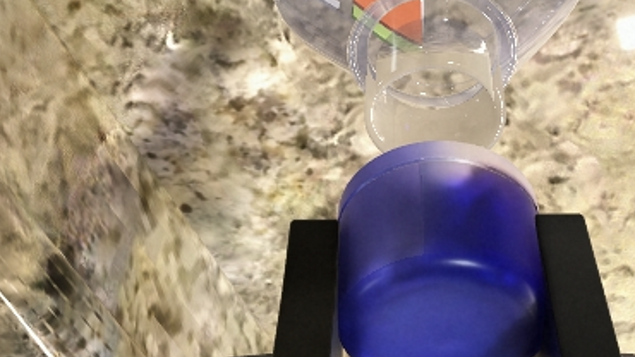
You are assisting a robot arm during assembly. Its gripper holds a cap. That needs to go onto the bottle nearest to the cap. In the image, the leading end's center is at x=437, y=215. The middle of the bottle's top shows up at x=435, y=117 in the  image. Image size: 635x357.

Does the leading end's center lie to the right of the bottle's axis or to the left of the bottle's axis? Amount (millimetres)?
Left, 0.1 mm

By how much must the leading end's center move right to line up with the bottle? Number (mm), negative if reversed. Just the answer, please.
0.1

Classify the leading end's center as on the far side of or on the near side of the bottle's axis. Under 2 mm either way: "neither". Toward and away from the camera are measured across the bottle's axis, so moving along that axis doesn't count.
Near side

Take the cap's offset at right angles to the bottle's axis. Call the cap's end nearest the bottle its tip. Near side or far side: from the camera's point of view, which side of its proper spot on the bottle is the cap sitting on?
Near side

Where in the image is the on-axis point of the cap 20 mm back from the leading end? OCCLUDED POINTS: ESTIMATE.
x=442, y=317

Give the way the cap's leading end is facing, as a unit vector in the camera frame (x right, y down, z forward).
[0.00, -0.60, 0.80]

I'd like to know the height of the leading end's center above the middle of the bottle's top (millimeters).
27.1 mm

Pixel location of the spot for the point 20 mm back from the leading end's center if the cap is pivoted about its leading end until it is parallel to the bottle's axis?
x=441, y=317

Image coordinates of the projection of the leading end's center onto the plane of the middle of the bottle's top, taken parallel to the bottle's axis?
x=433, y=106
